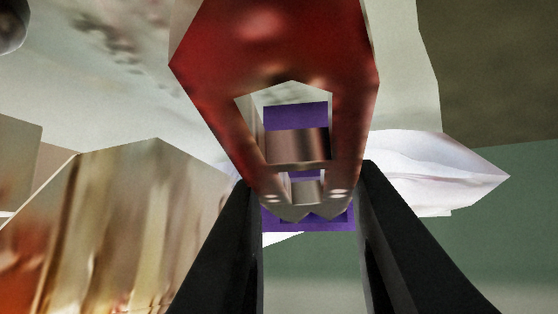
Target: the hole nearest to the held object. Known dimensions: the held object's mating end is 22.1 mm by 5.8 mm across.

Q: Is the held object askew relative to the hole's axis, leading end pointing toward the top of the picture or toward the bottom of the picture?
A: down

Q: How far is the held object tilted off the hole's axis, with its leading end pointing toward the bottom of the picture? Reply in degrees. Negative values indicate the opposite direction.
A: 22
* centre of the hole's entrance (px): (312, 212)
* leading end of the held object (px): (311, 214)
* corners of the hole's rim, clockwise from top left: (278, 203), (346, 200), (347, 222), (280, 223)
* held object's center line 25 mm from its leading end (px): (308, 198)
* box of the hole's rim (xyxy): [278, 200, 347, 223]
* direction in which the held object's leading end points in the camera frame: [0.12, 0.32, 0.94]

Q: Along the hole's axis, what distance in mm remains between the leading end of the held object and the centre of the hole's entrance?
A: Can't tell exactly when looking along the axis: probably 0 to 13 mm. A look from the side would help.
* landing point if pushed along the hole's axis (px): (312, 211)
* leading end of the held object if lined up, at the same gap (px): (311, 214)
